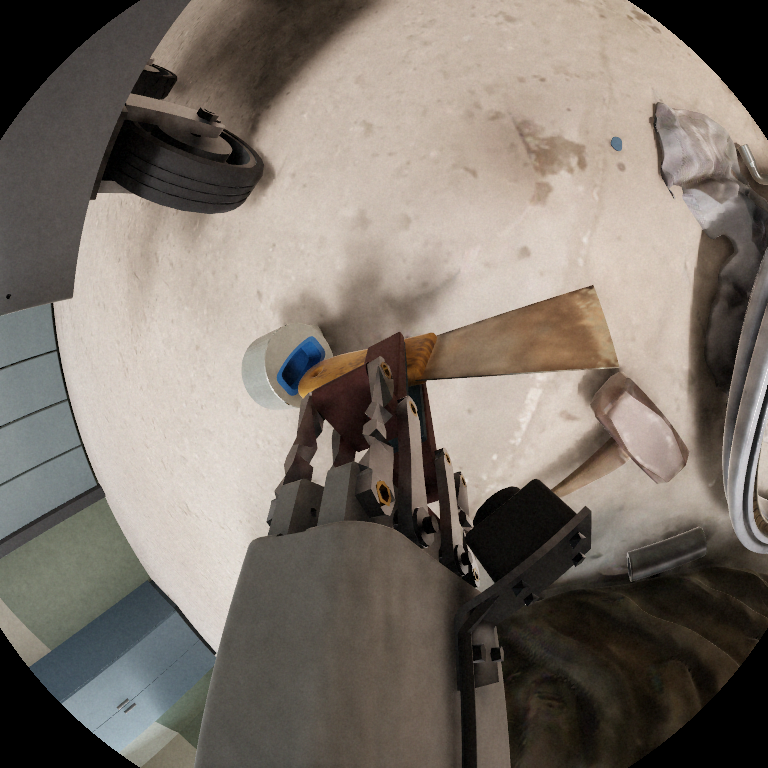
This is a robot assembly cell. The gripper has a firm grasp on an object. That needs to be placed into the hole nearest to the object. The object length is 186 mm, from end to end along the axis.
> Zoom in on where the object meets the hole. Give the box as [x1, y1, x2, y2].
[210, 310, 450, 550]
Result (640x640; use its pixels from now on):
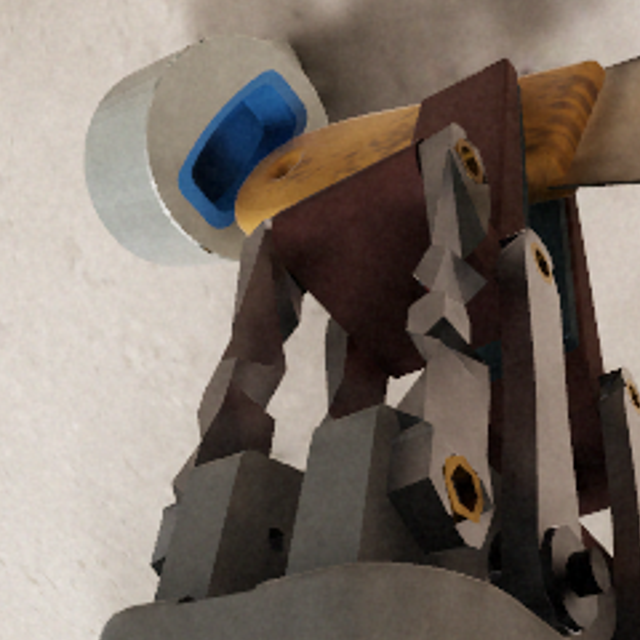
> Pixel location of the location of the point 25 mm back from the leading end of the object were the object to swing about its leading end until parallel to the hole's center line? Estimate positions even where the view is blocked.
(322, 188)
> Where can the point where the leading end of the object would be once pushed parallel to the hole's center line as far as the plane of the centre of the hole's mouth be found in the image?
(249, 200)
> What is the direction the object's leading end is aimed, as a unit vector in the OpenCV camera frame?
[-0.78, 0.15, 0.61]
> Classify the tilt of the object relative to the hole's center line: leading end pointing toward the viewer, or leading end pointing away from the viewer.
toward
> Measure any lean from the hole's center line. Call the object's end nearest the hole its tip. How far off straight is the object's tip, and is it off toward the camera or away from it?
2.9°, toward the camera
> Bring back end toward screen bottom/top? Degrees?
Toward screen bottom, 2.3°
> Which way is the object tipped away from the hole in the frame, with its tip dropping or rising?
dropping
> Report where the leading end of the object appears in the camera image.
(263, 198)
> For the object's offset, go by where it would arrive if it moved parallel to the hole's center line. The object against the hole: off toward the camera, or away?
toward the camera
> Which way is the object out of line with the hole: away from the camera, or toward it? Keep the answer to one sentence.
It is out of line toward the camera.
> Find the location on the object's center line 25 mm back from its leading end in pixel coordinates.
(325, 183)
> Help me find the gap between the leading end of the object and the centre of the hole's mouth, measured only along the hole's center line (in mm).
7
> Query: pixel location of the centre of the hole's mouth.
(246, 146)
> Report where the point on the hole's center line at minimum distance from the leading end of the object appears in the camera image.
(260, 142)
